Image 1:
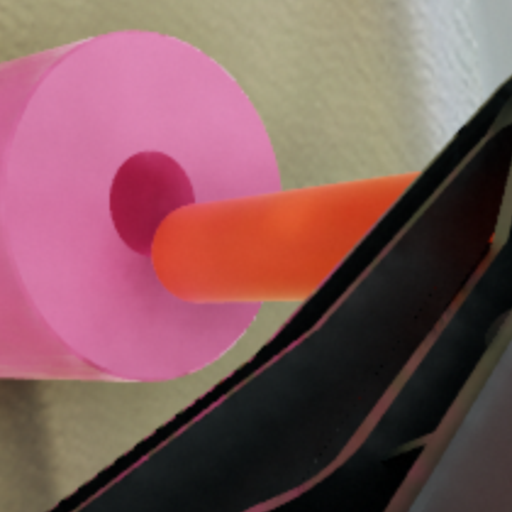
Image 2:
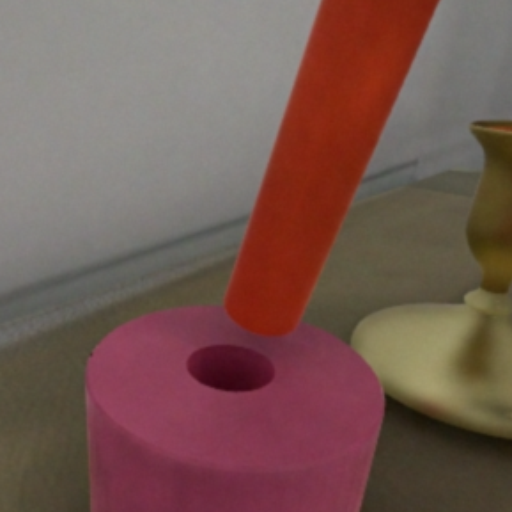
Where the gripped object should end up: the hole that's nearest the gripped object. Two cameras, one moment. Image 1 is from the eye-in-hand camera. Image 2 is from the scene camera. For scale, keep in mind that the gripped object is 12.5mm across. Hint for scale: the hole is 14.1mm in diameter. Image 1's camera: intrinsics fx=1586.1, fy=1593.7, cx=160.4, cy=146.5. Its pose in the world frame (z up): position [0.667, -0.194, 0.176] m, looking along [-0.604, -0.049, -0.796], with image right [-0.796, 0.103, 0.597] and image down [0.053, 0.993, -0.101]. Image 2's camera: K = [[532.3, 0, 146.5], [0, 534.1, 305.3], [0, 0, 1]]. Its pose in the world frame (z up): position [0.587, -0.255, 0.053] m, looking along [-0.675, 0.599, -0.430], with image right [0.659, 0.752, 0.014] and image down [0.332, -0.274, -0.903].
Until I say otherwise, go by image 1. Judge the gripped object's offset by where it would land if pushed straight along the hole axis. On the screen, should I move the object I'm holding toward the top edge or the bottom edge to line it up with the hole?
top
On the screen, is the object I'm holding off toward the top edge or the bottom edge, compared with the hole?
bottom
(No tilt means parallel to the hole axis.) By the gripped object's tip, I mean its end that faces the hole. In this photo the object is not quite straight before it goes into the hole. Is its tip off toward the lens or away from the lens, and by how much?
Away from the lens, 14°
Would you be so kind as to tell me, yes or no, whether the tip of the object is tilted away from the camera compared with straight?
Yes
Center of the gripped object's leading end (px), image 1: [193, 253]
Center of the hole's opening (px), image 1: [153, 203]
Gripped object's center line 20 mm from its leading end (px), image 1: [261, 247]
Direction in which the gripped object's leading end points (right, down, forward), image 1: [-0.38, 0.09, 0.92]
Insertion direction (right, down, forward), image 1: [-0.60, 0.10, 0.80]
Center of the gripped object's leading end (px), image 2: [259, 314]
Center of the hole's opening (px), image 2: [230, 366]
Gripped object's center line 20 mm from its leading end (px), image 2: [301, 203]
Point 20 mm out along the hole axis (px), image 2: [241, 247]
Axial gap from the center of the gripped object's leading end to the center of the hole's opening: 6.9 mm
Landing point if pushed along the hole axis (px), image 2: [255, 351]
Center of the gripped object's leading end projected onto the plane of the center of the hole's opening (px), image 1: [161, 256]
